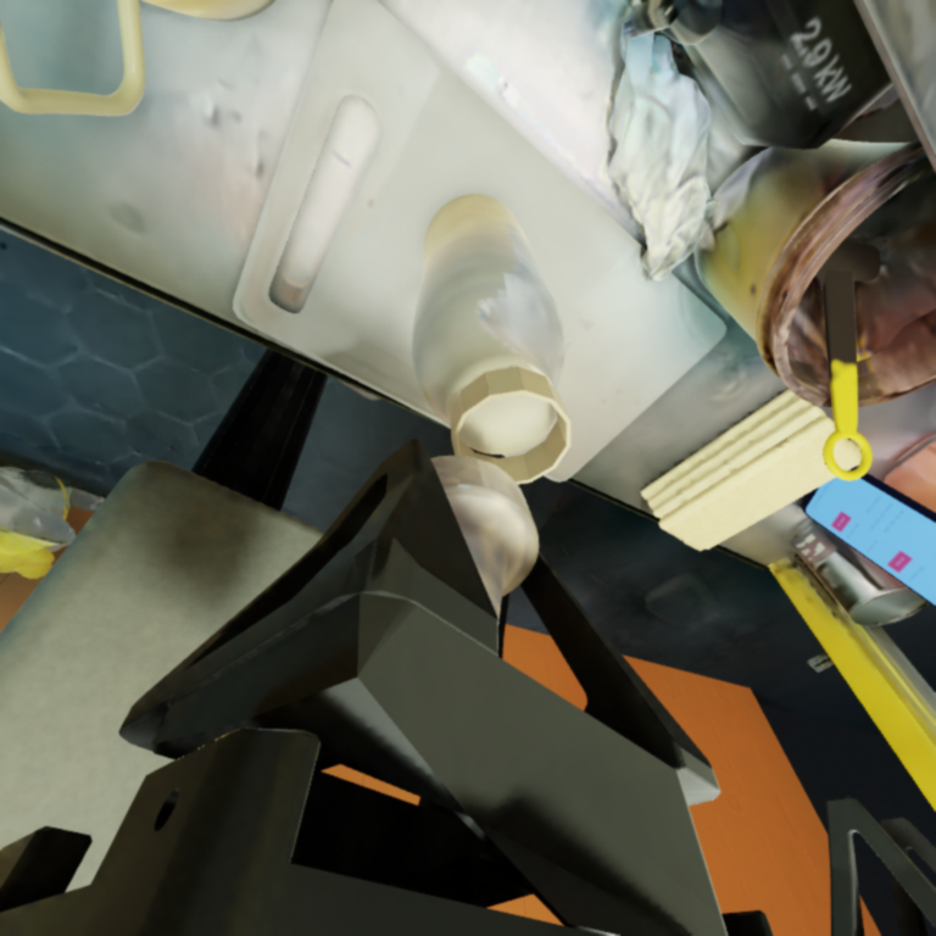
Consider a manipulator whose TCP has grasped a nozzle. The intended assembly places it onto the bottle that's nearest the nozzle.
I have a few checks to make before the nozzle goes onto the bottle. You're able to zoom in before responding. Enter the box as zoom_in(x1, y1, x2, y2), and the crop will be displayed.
zoom_in(210, 270, 650, 710)
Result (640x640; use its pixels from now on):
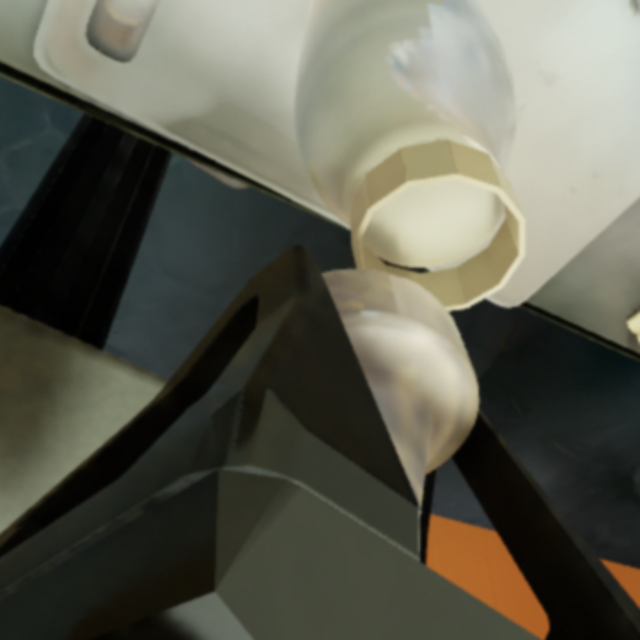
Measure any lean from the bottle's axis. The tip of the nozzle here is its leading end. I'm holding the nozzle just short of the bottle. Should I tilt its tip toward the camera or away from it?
Toward the camera.
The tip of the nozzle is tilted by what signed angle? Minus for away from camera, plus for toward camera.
-9°
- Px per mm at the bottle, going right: 4.5
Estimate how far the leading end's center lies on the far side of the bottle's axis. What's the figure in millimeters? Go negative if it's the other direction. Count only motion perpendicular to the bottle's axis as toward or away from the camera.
7.0
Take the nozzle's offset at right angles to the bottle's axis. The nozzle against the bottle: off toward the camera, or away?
away
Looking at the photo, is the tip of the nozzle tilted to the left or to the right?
To the left.
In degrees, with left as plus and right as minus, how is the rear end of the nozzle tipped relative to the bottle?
-3°
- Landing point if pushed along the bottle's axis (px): (352, 285)
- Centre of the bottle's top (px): (439, 250)
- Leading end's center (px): (355, 356)
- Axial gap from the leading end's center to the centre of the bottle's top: 22.2 mm
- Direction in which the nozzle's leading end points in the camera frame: [-0.09, -0.52, 0.85]
